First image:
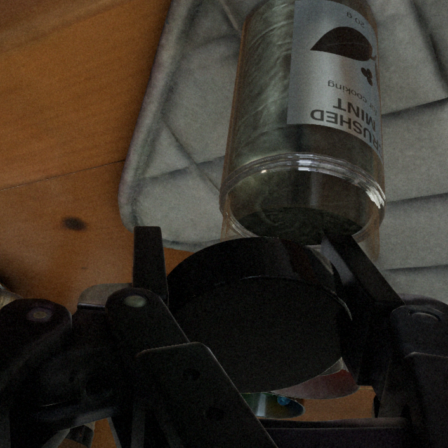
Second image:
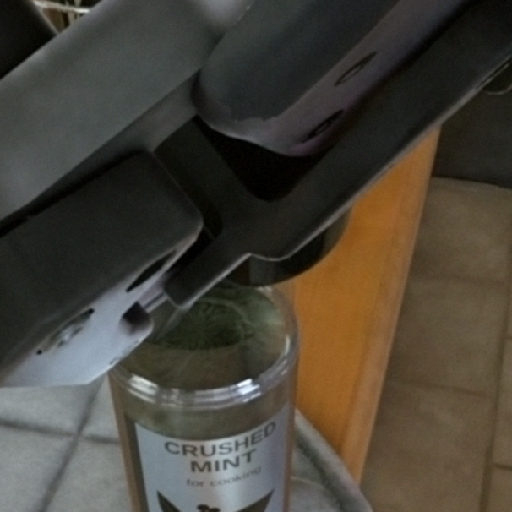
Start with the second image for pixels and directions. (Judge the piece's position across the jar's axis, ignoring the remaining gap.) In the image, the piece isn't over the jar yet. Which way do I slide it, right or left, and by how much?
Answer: Left, 9 mm
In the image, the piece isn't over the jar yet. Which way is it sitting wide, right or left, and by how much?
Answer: Right, 9 mm
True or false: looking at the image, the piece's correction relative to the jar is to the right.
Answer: False
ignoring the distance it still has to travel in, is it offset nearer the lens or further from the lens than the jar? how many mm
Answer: further from the lens, 7 mm
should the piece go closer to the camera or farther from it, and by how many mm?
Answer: closer to the camera, 7 mm
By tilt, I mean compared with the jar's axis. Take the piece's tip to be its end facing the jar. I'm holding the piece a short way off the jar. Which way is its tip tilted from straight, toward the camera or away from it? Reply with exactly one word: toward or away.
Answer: away
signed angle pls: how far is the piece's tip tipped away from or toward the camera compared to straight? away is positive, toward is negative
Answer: +18°
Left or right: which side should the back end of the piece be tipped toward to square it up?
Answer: Left
